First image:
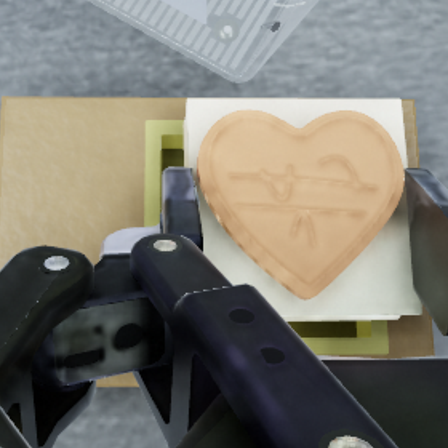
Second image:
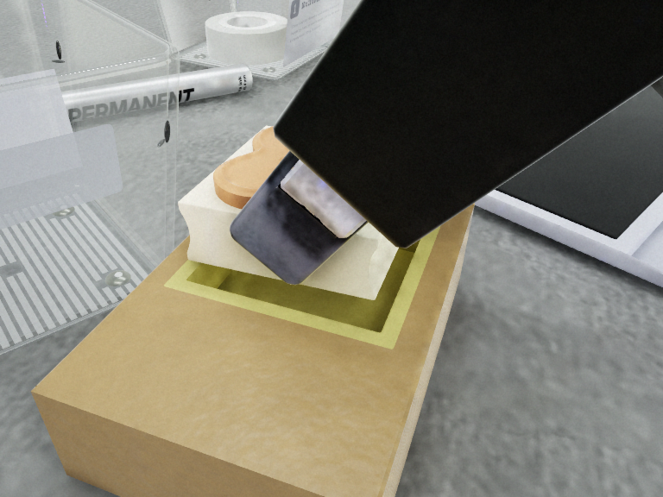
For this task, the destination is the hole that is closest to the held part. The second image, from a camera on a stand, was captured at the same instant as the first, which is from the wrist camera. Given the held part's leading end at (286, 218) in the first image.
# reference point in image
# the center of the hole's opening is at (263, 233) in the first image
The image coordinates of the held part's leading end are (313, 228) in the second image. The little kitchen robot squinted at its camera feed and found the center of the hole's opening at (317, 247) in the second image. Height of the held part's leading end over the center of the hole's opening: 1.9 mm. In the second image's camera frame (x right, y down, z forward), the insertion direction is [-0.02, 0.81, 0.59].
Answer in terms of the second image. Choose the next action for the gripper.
Shift the held part 1.2 mm right and 6.6 mm towards the camera. Then slide it straight in.
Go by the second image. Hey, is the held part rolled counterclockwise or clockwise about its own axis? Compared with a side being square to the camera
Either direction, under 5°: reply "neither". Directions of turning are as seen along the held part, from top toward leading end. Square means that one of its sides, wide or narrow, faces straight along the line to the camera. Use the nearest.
clockwise
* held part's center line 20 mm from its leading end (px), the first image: (303, 200)
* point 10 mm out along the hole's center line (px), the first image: (269, 227)
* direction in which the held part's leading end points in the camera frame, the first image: [-0.04, 0.26, 0.97]
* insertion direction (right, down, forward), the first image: [-0.03, 0.22, 0.98]
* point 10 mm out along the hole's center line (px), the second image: (317, 216)
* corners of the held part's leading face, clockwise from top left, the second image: (269, 175), (420, 200), (374, 301), (187, 260)
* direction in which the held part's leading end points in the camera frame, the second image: [0.00, 0.83, 0.56]
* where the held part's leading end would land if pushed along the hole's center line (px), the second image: (313, 233)
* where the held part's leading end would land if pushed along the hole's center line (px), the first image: (285, 219)
